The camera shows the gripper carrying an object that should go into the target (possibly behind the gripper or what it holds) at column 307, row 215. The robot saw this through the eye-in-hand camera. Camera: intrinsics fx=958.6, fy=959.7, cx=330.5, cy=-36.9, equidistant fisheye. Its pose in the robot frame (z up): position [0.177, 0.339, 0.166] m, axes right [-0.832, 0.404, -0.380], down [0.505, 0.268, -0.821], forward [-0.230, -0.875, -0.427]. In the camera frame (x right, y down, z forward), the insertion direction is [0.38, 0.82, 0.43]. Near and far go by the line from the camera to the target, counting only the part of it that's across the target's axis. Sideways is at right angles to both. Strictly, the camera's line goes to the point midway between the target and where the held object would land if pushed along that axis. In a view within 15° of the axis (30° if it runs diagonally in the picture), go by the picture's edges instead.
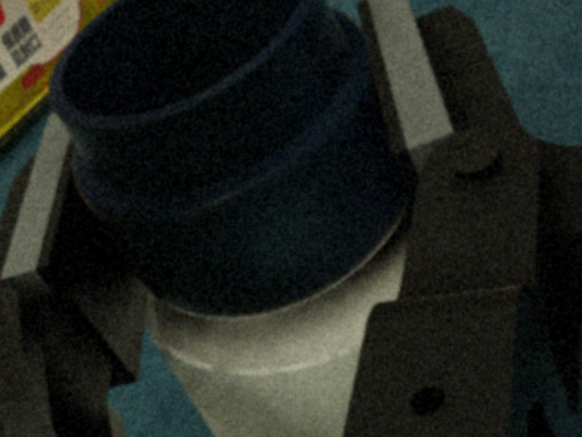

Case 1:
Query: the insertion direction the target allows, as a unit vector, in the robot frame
[0.00, 0.00, -1.00]
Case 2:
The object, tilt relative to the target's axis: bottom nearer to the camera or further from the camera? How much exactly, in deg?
Further, 1 degree
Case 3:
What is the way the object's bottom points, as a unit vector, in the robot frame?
[0.02, -0.02, -1.00]
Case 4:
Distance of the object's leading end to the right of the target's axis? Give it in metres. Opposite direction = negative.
-0.003
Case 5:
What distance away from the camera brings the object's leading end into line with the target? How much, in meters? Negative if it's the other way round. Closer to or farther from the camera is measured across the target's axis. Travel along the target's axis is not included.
-0.003
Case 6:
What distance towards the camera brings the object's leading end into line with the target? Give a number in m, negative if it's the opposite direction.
0.003
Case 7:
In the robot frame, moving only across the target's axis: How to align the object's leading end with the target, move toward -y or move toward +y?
+y
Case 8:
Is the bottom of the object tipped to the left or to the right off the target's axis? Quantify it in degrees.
Left, 1 degree
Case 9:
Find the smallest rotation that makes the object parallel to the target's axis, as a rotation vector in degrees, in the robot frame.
[1, 1, 0]
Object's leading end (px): (276,207)
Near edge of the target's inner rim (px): (380,332)
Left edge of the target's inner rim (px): (143,308)
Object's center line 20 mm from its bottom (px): (214,97)
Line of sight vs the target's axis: 52 degrees
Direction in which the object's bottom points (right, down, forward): [0.36, 0.82, 0.44]
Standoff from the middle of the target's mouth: 0.002 m
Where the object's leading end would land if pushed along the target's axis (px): (281,217)
